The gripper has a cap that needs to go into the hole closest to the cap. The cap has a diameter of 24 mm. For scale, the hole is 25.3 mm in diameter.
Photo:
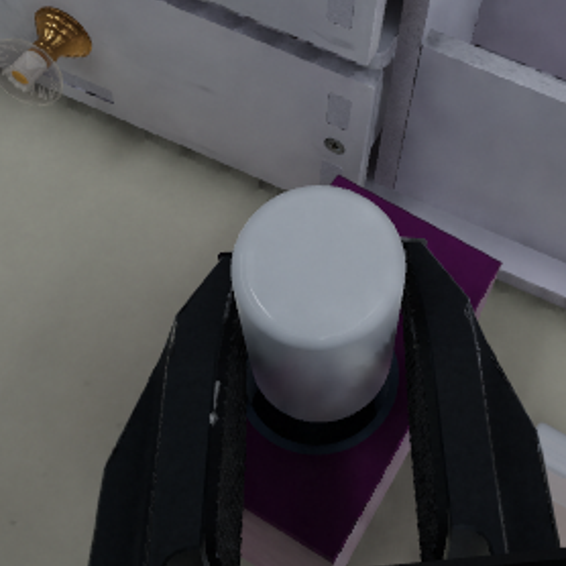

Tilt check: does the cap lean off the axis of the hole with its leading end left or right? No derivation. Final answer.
right

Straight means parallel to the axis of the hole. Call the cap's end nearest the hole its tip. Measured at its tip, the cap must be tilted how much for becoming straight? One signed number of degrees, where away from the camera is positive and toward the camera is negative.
-7°

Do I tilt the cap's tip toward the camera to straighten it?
Yes.

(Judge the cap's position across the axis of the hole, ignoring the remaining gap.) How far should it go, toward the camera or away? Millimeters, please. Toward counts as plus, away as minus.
+1.0 mm

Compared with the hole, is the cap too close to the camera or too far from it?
Too far

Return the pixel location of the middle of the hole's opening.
(318, 372)

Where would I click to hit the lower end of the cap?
(321, 350)

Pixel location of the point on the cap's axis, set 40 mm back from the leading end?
(319, 265)

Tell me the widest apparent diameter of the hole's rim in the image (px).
145 px

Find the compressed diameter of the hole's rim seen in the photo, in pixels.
137 px

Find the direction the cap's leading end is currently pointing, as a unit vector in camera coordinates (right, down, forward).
[-0.08, 0.49, 0.87]

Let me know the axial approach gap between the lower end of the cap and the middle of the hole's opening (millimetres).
7.5 mm

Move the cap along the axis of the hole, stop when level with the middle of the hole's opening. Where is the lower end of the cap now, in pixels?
(319, 367)

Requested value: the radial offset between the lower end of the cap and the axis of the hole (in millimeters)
1.0 mm
